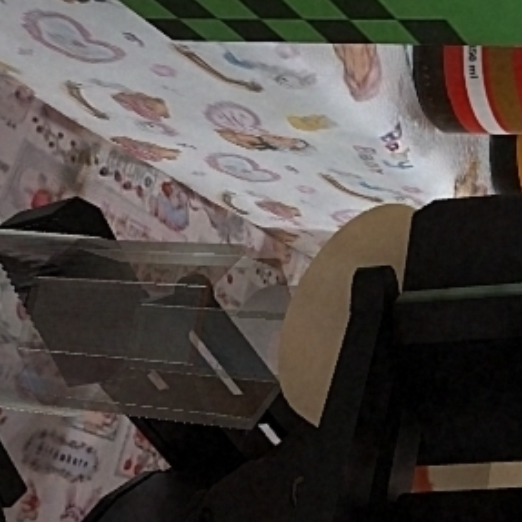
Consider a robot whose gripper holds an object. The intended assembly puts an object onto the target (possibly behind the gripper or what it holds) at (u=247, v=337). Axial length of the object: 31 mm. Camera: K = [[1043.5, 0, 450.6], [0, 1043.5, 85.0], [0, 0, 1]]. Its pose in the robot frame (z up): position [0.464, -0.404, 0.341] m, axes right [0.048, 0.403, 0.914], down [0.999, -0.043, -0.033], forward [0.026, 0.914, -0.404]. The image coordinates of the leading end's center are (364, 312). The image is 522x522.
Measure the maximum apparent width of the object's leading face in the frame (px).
236 px

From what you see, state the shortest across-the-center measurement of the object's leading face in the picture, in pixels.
131 px

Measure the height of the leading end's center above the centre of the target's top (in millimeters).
15.3 mm

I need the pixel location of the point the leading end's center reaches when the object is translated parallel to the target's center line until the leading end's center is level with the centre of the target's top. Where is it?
(265, 306)

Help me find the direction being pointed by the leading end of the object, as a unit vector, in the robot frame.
[-0.29, 0.23, -0.93]

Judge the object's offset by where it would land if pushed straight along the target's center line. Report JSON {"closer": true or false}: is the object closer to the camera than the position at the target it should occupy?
{"closer": false}

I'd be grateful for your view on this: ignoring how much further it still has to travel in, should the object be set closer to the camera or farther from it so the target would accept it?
closer

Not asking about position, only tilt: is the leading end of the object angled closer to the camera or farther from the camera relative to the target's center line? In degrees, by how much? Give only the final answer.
farther, 9°

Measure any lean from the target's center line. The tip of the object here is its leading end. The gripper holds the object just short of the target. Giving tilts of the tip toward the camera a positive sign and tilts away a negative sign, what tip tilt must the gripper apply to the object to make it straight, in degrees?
+9°

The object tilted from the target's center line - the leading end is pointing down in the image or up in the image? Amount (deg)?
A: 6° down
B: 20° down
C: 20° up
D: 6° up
C

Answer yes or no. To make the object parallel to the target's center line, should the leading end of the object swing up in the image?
no

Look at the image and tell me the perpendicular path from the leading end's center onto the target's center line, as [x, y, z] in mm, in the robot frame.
[3.0, -4.6, 0.0]

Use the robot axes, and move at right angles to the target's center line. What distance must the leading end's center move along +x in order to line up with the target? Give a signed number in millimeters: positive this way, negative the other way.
3.0

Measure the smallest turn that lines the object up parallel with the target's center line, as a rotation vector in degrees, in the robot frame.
[-14, -17, 0]

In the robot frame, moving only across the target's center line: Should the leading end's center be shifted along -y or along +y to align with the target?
-y

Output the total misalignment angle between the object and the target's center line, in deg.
22°
